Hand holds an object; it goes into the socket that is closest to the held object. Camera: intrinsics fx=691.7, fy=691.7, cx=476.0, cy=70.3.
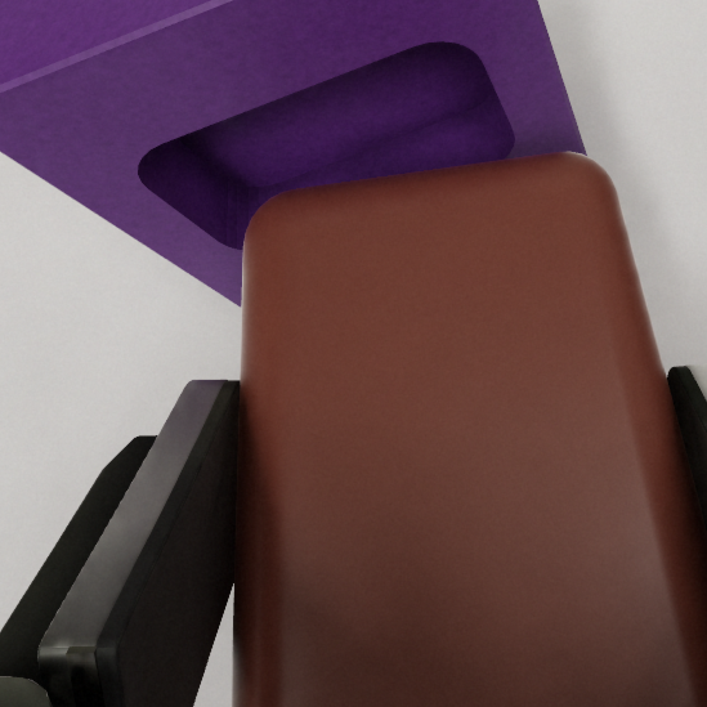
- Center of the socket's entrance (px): (339, 159)
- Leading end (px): (432, 195)
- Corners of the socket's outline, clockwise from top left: (112, 162), (466, 26), (524, 156), (243, 260)
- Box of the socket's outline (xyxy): [112, 26, 524, 260]
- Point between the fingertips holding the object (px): (464, 400)
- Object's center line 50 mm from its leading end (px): (477, 564)
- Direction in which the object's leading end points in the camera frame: [-0.15, -0.85, 0.50]
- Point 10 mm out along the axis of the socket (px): (346, 210)
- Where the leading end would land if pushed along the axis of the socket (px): (424, 158)

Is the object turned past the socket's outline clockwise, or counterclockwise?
clockwise

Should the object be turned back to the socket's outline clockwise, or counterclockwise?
counterclockwise

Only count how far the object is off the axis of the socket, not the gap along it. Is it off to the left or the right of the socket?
right

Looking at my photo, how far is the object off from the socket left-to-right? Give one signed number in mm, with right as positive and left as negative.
+13.9 mm

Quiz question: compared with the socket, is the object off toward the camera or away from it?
Away from it

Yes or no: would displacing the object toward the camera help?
Yes

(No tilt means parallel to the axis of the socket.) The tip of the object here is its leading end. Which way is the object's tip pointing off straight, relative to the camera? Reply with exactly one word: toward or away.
toward

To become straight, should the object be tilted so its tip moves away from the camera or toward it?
It should be tilted so its tip moves away from the camera.

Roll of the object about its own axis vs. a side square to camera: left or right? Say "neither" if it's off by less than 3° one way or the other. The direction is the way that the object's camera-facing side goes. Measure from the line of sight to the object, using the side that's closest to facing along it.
neither

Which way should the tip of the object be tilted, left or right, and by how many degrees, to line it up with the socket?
Left, 4.4 degrees
